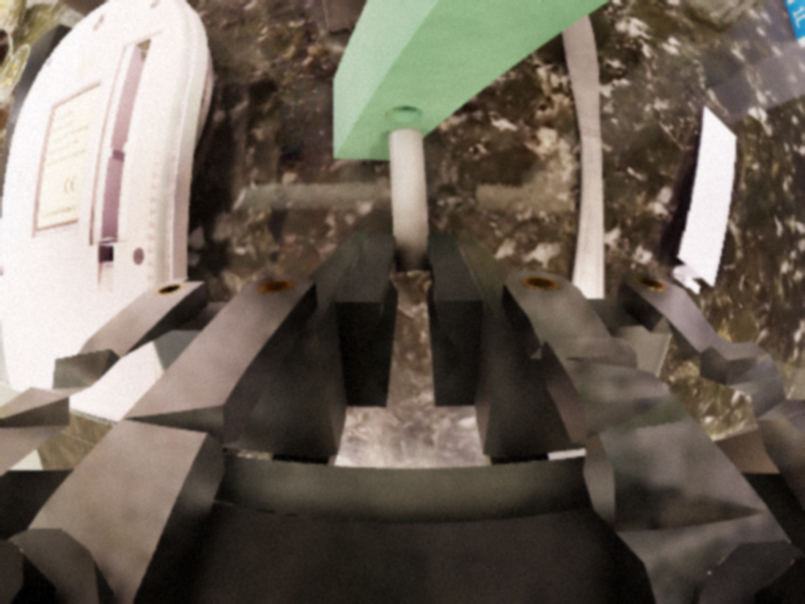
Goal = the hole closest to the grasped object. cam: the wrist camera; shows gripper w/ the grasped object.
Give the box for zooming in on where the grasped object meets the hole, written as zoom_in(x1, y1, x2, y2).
zoom_in(330, 70, 530, 270)
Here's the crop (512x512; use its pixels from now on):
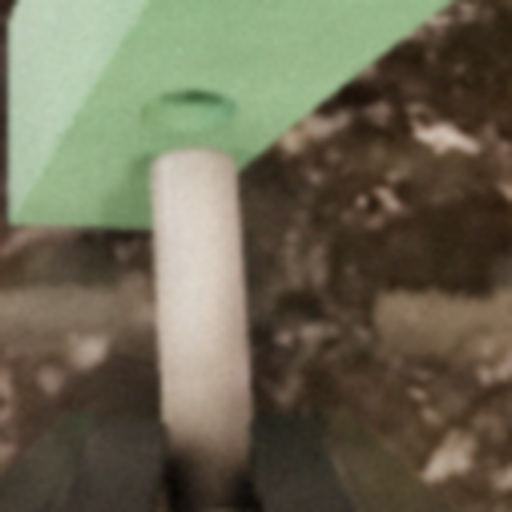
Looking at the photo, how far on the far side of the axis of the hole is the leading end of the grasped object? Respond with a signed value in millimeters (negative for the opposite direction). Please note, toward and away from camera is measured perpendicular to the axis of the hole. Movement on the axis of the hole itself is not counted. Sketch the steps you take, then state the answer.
Leading end at [193, 160], hole at [188, 111]
Gap along the axis ≈ 3.2 mm
Pushed straight in, it lands at [191, 137]
Its miss has a component of 25.4 px farther from the camera
Scale that way ≈ 3.4 px/mm
Offset = 25.4 / 3.4 = 7.5 mm
Final answer: 7.5
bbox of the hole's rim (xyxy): [139, 90, 237, 131]
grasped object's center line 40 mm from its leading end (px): [211, 485]
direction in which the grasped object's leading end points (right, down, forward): [-0.05, -1.00, -0.07]
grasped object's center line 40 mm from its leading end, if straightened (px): [212, 485]
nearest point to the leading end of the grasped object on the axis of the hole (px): [190, 136]
